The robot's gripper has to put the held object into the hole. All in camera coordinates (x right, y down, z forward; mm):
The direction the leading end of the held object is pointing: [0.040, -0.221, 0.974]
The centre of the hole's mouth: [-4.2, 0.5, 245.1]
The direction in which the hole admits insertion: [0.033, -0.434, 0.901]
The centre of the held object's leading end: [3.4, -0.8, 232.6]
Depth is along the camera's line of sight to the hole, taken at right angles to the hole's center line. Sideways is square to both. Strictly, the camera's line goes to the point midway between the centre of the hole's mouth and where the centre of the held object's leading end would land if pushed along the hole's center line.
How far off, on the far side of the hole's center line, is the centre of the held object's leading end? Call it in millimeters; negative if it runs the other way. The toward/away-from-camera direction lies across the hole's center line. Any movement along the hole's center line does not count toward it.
-7.2
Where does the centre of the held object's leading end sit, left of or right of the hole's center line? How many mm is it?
Right, 7.5 mm
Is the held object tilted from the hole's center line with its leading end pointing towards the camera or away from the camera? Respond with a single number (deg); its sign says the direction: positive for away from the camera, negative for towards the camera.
+13
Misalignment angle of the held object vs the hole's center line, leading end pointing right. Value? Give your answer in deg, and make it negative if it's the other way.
+1
